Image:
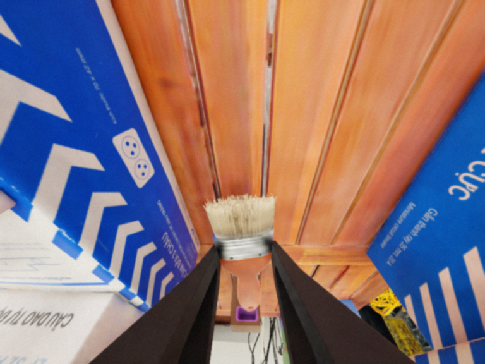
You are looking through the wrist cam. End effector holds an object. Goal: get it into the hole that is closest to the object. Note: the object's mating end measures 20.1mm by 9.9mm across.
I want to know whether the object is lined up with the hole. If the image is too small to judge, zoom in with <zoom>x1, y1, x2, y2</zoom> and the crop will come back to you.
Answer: <zoom>210, 240, 310, 340</zoom>
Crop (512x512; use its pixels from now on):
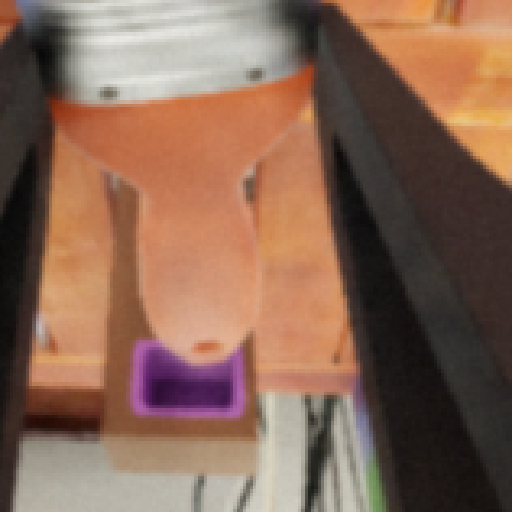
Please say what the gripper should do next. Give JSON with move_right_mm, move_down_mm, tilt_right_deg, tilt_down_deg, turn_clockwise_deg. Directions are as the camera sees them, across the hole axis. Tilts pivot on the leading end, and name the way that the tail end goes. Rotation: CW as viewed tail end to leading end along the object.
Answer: {"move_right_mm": -5.2, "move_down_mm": 0.2, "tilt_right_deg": 0, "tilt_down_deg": 0, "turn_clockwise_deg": 7}
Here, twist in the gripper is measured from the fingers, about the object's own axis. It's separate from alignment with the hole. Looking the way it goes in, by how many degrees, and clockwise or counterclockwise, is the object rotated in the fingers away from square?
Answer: It's rotated 5° counterclockwise away from square.
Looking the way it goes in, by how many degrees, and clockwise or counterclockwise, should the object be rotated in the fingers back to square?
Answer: It should be rotated 5° clockwise back to square.
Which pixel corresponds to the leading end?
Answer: (206,344)
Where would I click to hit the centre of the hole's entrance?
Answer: (187,377)
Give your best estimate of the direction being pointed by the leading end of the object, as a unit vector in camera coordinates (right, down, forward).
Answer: [0.06, 0.81, 0.58]
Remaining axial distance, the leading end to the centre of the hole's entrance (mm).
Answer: Can't tell exactly when looking along the axis: probably 19 to 44 mm. A look from the side would settle it.
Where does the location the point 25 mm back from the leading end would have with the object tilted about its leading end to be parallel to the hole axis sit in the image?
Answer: (202,304)
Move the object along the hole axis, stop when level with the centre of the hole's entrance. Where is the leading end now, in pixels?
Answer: (209,376)
